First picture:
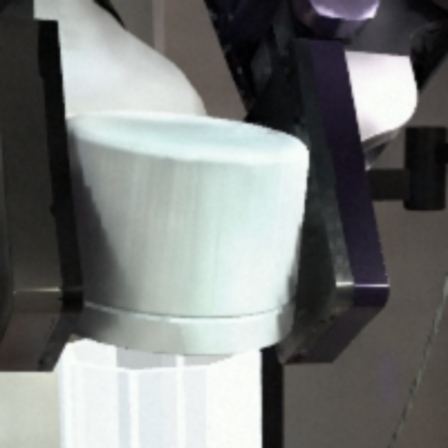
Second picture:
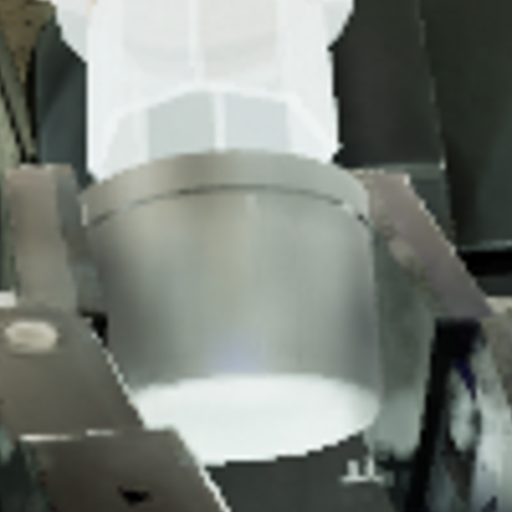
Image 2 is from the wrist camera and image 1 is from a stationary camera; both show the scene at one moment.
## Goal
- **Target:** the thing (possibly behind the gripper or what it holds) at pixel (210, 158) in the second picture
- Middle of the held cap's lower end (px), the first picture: [168, 314]
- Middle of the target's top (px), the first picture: [157, 348]
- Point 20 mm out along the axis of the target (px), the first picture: [154, 192]
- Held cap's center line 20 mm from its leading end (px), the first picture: [182, 157]
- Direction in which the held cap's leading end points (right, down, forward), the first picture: [-0.12, 0.95, 0.29]
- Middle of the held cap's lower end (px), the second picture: [216, 211]
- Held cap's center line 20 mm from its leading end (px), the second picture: [231, 392]
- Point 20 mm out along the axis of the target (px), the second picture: [219, 323]
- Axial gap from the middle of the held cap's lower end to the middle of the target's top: 5 mm
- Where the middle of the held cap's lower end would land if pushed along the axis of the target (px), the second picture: [214, 173]
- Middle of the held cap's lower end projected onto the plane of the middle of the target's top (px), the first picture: [168, 351]
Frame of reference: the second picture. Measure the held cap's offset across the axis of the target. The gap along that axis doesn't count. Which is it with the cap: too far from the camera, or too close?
Too far from the camera, 3 mm.
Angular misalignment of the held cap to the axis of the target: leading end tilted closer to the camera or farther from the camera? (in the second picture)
Closer
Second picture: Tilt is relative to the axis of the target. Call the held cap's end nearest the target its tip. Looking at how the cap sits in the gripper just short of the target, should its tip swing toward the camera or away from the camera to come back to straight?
Its tip should swing 10° away from the camera.
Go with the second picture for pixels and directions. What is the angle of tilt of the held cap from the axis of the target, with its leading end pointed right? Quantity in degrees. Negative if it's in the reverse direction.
-2
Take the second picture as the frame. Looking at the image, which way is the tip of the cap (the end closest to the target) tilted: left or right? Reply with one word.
left
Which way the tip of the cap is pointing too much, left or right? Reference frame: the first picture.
It points too much to the left.
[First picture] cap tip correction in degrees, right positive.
6
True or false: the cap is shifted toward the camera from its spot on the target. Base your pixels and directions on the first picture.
True
